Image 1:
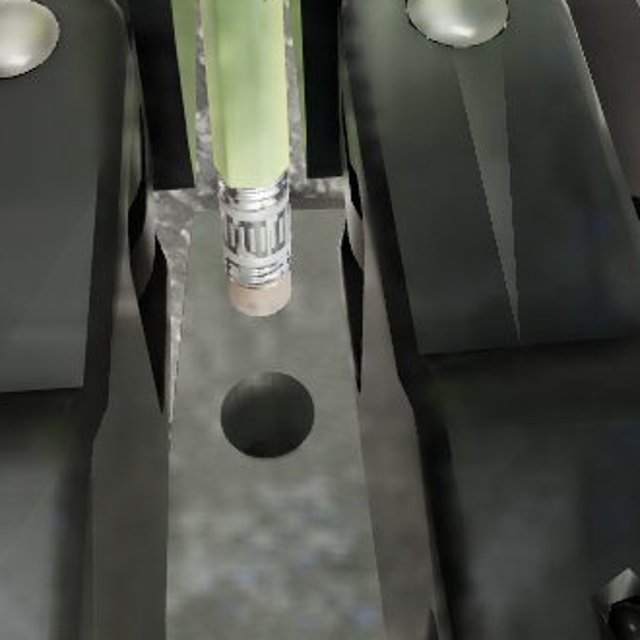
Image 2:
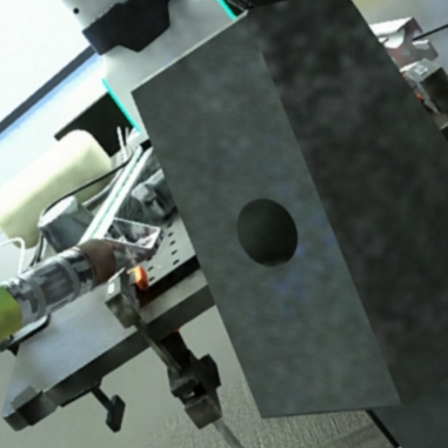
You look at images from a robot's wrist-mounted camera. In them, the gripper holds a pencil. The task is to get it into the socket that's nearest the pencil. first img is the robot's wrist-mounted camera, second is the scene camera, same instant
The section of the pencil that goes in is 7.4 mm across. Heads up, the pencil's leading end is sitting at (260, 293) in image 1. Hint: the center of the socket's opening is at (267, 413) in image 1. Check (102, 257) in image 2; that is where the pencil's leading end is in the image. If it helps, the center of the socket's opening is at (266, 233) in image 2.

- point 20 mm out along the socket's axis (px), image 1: (260, 320)
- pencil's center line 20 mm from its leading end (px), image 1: (251, 159)
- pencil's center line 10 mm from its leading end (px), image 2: (54, 283)
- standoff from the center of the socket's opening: 0.034 m
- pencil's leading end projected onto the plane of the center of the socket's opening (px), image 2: (247, 198)
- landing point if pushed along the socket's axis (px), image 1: (273, 463)

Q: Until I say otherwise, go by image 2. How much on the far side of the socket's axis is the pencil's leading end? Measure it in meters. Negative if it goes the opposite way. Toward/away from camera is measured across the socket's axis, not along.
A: +0.001

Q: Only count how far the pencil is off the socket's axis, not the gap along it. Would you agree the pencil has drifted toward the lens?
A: No

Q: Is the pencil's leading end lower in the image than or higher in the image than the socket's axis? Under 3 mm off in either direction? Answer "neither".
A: higher

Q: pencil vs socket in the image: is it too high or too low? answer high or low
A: high
